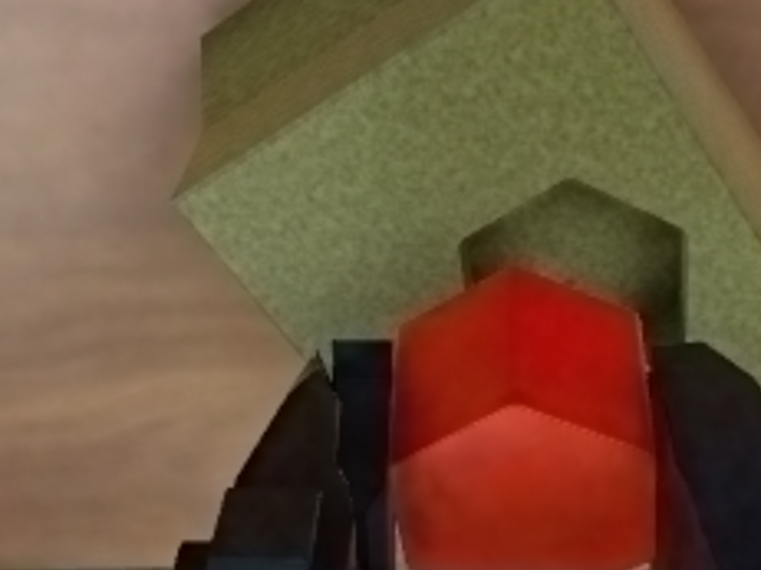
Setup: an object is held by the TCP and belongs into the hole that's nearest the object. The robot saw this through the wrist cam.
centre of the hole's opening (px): (574,293)
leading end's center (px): (521,371)
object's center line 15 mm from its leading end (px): (522,450)
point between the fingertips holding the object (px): (520,421)
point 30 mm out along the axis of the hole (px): (578,410)
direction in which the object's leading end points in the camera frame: [0.00, -0.68, 0.74]
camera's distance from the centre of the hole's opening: 21.3 cm
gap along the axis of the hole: 20.6 mm
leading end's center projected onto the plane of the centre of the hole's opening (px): (523,295)

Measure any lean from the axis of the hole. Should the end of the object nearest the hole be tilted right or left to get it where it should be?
right

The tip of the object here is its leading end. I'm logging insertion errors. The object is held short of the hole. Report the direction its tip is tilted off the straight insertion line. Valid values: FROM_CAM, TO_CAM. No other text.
TO_CAM

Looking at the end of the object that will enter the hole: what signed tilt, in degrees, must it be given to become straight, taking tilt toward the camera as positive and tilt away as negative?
-8°
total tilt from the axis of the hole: 8°
